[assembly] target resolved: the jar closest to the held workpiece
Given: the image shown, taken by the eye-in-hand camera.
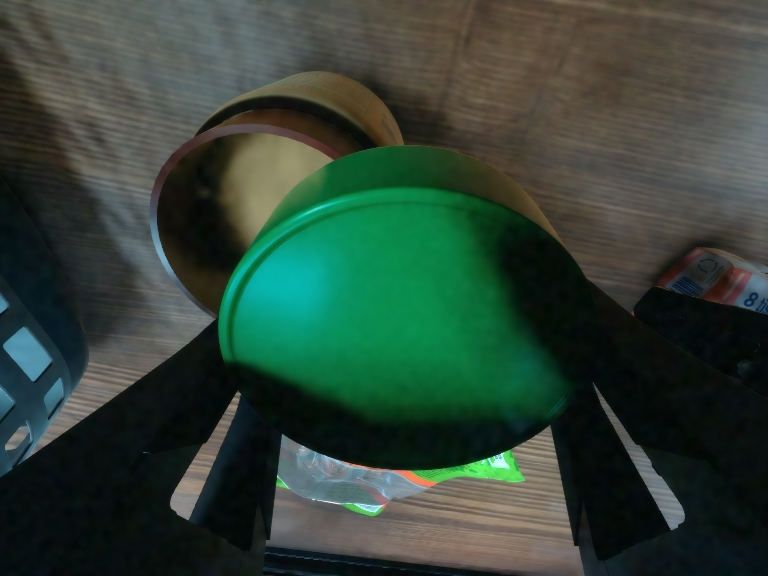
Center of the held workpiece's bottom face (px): (403, 299)
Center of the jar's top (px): (273, 252)
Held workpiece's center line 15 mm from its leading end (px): (403, 345)
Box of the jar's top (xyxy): [149, 122, 394, 342]
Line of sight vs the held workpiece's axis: 35.4°
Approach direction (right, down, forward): [0.03, -0.56, 0.83]
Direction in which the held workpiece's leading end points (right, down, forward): [0.05, -0.56, 0.83]
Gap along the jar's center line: 13 mm
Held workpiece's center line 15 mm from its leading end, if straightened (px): (404, 345)
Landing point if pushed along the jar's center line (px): (403, 269)

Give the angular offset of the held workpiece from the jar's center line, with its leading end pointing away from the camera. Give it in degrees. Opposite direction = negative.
0.0

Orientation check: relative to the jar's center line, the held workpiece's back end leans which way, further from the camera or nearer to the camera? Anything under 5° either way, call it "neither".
neither
